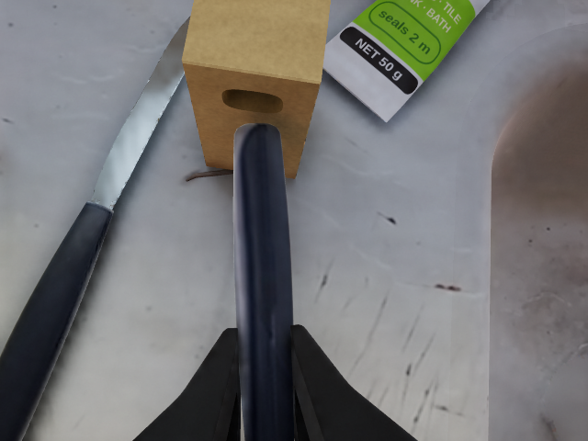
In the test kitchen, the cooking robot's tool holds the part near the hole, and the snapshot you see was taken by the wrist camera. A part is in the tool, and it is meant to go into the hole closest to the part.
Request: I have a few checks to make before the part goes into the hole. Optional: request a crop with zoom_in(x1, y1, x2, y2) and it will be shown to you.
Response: zoom_in(100, 60, 360, 320)
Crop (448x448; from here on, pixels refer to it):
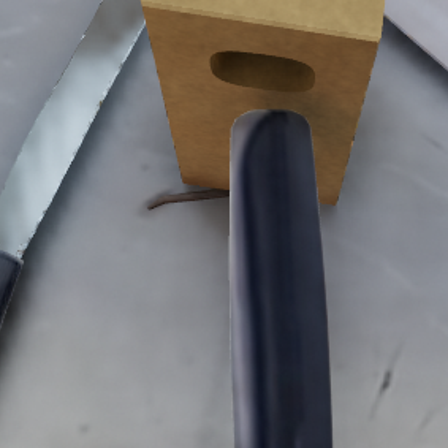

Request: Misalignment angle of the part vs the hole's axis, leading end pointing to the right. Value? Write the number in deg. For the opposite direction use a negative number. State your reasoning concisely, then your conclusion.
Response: Leading end at (270, 112)
30 mm back along its center line: (277, 302)
If it were straight, that would be at (241, 300)
The difference has a component of 35.9 px to the right
At about 6.89 px/mm, that's 35.9 / 6.89 = 5.2 mm
Its back end leans asin(5.2 / 30) = 10° that way, so its leading end points to the left
So: -10

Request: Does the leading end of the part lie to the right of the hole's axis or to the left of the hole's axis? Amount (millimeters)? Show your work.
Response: Leading end at (270, 112), hole at (262, 72)
Gap along the axis ≈ 4.2 mm
Pushed straight in, it lands at (274, 88)
Its miss has a component of 13.8 px to the right
Scale that way ≈ 6.58 px/mm
Offset = 13.8 / 6.58 = 2.1 mm
So: Right, 2.1 mm

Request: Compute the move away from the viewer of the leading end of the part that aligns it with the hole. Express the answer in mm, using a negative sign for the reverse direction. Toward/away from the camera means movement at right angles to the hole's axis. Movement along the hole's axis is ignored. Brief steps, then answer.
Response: Leading end at (270, 112), hole at (262, 72)
Gap along the axis ≈ 4.2 mm
Pushed straight in, it lands at (274, 88)
Its miss has a component of 13.4 px away from the viewer
Scale that way ≈ 3.07 px/mm
Offset = 13.4 / 3.07 = 4.4 mm
So: -4.4

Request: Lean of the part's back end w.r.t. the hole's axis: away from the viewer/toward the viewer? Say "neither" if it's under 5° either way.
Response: neither

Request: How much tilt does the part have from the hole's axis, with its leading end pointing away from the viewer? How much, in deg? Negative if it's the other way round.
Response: 0

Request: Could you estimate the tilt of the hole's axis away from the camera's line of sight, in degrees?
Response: 62°

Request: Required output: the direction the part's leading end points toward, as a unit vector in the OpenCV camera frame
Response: [-0.05, -0.97, 0.24]
